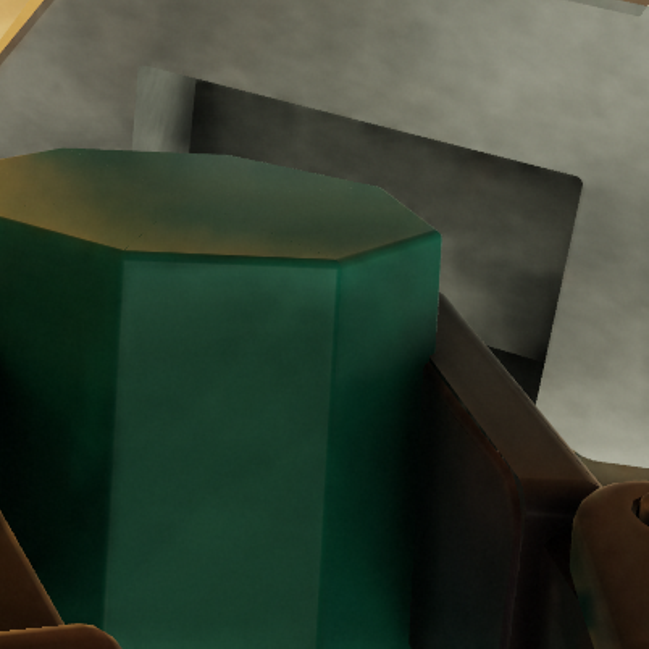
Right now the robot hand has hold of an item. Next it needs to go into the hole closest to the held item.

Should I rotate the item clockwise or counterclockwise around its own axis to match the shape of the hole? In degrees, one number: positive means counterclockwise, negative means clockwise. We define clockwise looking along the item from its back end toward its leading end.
-13

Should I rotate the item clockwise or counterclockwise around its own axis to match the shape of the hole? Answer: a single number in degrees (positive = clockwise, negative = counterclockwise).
13

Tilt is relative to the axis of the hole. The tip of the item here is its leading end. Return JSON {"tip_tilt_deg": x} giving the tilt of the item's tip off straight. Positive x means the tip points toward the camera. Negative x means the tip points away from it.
{"tip_tilt_deg": -18}

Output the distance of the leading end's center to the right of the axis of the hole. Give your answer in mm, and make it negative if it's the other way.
0.1

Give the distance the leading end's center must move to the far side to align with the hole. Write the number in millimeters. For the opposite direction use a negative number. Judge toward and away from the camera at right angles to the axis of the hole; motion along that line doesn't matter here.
-0.2

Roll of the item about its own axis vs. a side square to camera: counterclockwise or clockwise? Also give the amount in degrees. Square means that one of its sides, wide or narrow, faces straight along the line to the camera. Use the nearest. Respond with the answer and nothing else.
31° clockwise
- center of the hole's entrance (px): (326, 291)
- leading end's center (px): (292, 381)
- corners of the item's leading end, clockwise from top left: (215, 150), (400, 189), (375, 629), (193, 557)
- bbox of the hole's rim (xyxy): [114, 63, 584, 516]
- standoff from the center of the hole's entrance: 12.7 mm
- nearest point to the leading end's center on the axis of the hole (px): (292, 379)
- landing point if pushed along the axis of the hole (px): (327, 293)
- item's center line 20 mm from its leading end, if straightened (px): (230, 543)
